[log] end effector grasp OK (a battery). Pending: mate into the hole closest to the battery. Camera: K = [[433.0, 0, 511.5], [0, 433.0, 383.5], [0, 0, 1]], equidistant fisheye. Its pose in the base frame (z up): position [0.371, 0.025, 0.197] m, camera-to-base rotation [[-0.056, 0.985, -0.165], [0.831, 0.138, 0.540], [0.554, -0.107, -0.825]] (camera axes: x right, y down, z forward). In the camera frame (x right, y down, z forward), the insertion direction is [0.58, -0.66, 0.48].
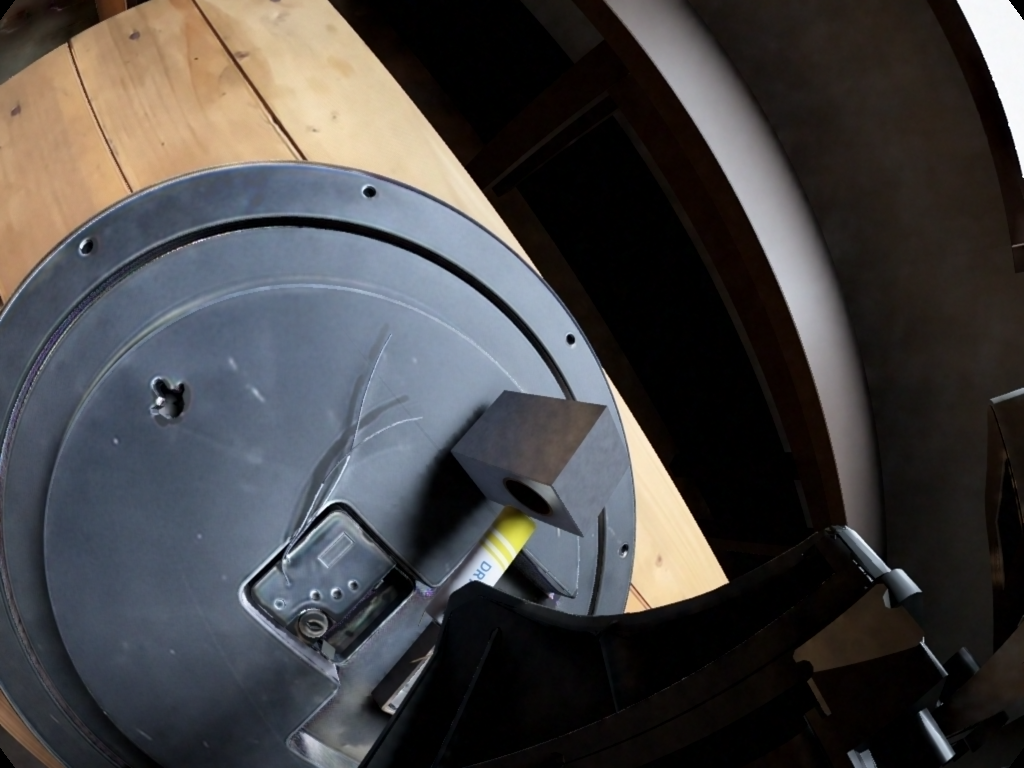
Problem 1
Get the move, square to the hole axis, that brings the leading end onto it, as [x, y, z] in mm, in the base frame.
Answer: [-2.3, -2.6, 1.3]
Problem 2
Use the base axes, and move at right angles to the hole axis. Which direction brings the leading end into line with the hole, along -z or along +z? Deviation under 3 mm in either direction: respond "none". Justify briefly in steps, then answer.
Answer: Move right ≈ -2.2 mm, along [0.55, 0.64, 0.54]
Move farther from the camera ≈ -3.0 mm, along [0.35, 0.41, -0.84]
z: -2.2 × 0.54 + -3.0 × -0.84 = 1.3 mm
Final answer: none
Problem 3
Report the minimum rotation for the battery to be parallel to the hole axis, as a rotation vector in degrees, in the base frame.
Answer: [-1, -2, -2]
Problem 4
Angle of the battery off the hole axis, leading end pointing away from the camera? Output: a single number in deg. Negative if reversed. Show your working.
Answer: If it were straight, the battery would be seen about 74° from end-on
It's seen about 77° from end-on
Its rear end leans 77 - 74 = 3° farther from the camera, so its leading end points closer to the camera
Final answer: -3
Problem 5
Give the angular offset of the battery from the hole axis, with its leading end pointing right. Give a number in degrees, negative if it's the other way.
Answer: -1
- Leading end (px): (521, 515)
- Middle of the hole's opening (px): (527, 497)
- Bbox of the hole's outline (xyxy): [505, 480, 549, 514]
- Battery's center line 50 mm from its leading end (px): (438, 623)
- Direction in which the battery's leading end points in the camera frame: [0.58, -0.69, 0.43]
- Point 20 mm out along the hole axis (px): (494, 540)
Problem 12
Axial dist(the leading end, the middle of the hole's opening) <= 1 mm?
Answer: No
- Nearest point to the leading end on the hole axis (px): (518, 509)
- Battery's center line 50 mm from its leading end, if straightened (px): (436, 623)
